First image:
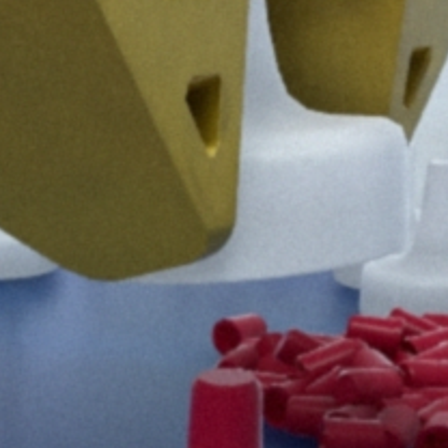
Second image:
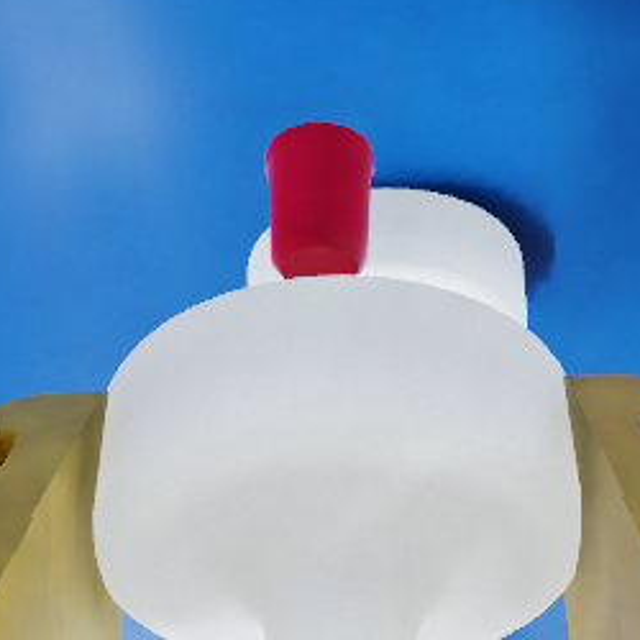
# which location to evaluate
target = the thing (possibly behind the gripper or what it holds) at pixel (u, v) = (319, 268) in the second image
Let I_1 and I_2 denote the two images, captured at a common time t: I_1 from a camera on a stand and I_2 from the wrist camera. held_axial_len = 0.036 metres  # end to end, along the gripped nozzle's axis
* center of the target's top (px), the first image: (226, 376)
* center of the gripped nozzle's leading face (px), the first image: (241, 252)
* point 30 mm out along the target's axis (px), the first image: (234, 69)
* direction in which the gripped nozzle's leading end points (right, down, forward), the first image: [0.10, 0.94, 0.32]
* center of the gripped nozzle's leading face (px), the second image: (341, 422)
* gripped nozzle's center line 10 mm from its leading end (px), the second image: (341, 551)
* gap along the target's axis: 12.6 mm
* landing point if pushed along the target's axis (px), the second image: (340, 271)
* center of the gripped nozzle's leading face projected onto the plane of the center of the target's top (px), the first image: (237, 373)
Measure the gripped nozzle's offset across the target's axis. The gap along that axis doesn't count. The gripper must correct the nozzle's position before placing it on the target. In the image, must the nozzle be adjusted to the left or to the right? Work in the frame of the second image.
To the left
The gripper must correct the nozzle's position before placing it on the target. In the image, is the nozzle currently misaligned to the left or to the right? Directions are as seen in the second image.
To the right
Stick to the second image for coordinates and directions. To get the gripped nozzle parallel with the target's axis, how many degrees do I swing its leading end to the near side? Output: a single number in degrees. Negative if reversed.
+5.9
